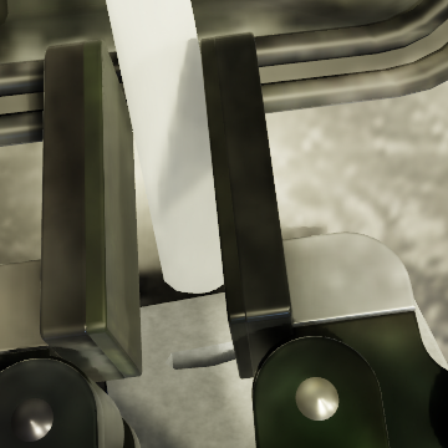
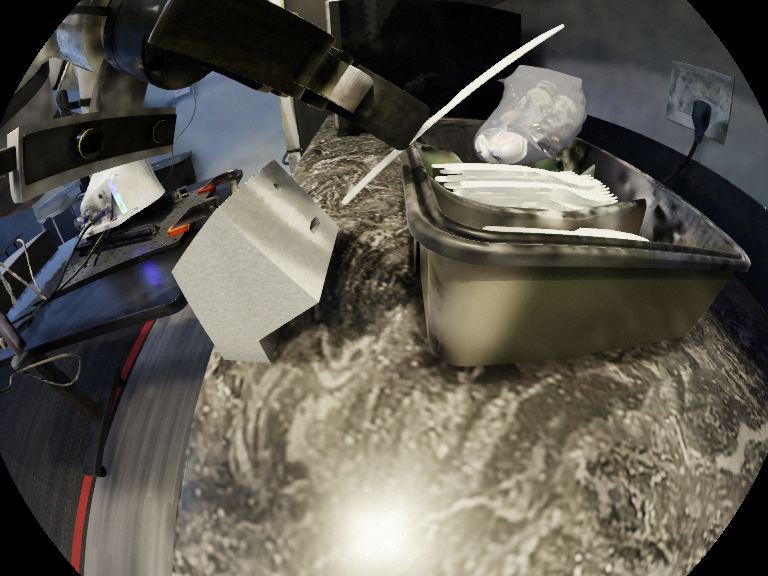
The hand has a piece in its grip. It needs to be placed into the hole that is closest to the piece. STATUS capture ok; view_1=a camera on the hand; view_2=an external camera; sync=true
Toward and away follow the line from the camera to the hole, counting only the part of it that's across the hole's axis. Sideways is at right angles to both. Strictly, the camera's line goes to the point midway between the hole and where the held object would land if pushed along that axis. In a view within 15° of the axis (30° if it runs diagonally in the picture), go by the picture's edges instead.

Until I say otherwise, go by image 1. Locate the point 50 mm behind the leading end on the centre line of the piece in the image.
(153, 68)

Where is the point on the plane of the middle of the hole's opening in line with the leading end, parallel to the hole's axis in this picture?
(210, 356)

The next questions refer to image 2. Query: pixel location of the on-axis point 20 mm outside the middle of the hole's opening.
(344, 201)

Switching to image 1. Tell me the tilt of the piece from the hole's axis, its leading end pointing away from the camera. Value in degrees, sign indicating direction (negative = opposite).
8

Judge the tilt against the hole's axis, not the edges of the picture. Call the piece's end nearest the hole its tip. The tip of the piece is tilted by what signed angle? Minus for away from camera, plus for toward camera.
-8°

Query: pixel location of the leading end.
(207, 288)

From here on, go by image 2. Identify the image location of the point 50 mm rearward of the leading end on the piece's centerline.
(421, 129)

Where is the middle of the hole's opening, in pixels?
(314, 224)

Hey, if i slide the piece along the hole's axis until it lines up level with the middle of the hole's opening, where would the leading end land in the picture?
(314, 225)

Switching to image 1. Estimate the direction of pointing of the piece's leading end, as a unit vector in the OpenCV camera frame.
[0.10, 0.62, 0.78]

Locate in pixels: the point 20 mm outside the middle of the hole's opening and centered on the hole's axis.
(204, 284)

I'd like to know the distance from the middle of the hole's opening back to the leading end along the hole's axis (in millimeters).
19.0 mm

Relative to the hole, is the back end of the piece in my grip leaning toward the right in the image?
No

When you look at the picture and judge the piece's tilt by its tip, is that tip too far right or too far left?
The tip is too far right.

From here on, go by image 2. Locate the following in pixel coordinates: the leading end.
(342, 203)

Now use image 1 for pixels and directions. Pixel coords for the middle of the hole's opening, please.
(208, 356)

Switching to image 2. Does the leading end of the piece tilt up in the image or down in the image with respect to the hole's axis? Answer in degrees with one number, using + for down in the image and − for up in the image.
8

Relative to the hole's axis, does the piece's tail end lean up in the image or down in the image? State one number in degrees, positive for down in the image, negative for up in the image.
-8
